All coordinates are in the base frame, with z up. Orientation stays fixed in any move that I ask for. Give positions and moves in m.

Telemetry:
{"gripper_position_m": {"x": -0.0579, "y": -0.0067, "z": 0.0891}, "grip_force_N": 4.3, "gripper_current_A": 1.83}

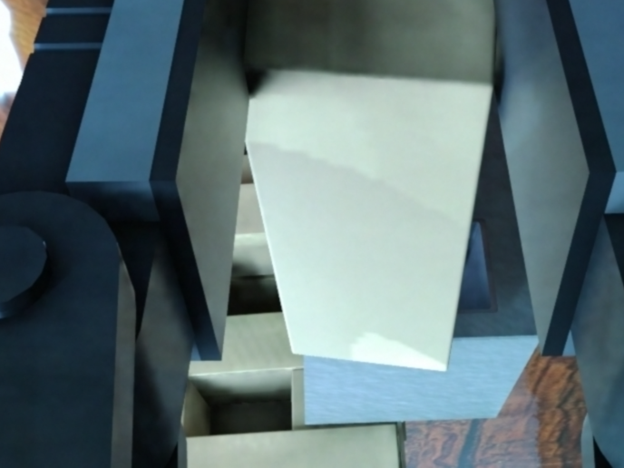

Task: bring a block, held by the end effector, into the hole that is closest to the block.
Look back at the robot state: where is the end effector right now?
{"x": -0.0579, "y": -0.0067, "z": 0.0891}
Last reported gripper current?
1.83 A
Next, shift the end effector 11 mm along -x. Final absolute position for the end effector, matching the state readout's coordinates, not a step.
{"x": -0.0689, "y": -0.0067, "z": 0.0891}
